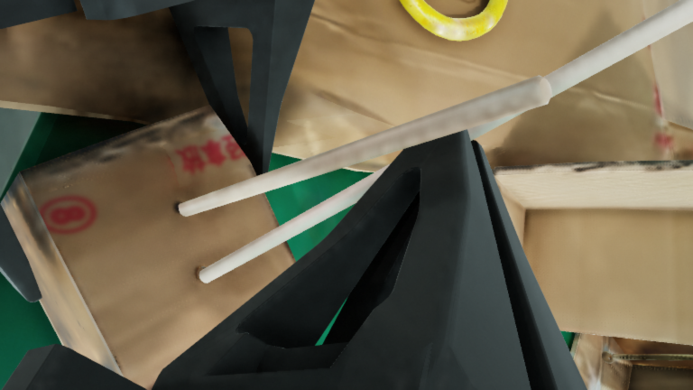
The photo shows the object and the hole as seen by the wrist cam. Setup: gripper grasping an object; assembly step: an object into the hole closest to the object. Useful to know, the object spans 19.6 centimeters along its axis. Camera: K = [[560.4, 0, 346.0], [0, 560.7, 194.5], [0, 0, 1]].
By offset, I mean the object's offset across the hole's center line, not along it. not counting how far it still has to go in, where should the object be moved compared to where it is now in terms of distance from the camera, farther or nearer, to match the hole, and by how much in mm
farther, 1.6 mm
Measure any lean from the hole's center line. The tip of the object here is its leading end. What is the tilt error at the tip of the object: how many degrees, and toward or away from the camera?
14.8° toward the camera
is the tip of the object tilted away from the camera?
no
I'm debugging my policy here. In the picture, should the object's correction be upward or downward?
Upward
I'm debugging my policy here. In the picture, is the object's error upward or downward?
Downward
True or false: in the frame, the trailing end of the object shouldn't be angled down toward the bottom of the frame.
False
